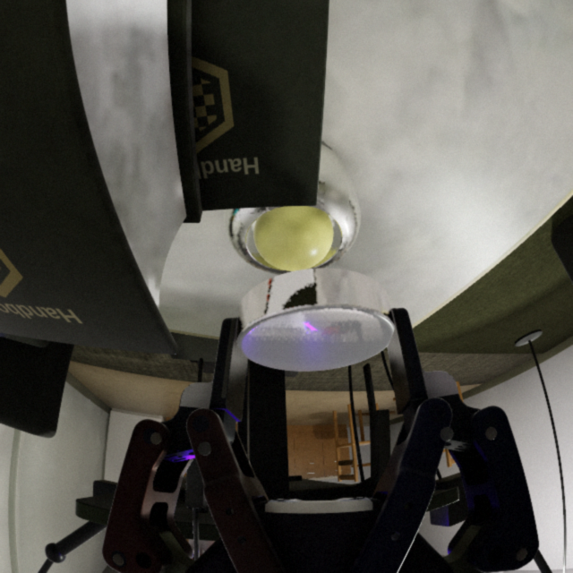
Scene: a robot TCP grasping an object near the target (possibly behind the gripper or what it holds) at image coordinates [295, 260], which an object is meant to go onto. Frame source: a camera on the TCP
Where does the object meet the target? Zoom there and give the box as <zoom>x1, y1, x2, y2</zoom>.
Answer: <zoom>230, 190, 450, 410</zoom>
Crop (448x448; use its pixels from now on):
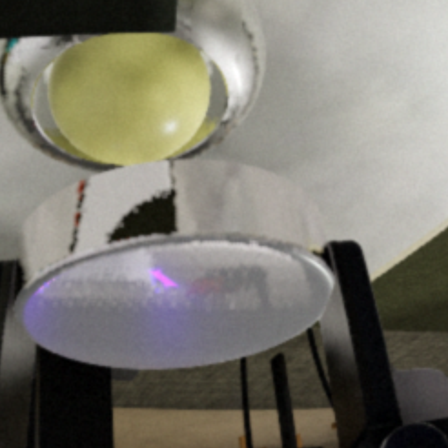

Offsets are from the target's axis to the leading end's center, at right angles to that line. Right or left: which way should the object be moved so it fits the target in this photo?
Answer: left

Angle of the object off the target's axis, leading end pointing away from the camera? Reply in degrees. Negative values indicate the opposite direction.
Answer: +0.3

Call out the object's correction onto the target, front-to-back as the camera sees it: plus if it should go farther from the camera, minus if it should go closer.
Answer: +2.7 mm

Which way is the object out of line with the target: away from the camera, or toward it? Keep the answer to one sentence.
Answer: It is out of line toward the camera.

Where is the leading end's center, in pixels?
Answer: (171, 254)

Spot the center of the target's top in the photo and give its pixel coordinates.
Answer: (133, 144)

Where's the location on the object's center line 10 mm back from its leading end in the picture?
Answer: (174, 297)

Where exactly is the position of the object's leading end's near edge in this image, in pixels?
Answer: (167, 160)

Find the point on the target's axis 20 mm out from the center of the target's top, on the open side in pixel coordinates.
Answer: (138, 214)

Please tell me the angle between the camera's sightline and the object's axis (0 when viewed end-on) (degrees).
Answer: 61.1

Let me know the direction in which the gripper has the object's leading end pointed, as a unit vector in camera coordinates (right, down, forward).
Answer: [-0.03, -0.82, 0.57]

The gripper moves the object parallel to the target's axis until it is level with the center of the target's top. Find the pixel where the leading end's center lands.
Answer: (159, 135)
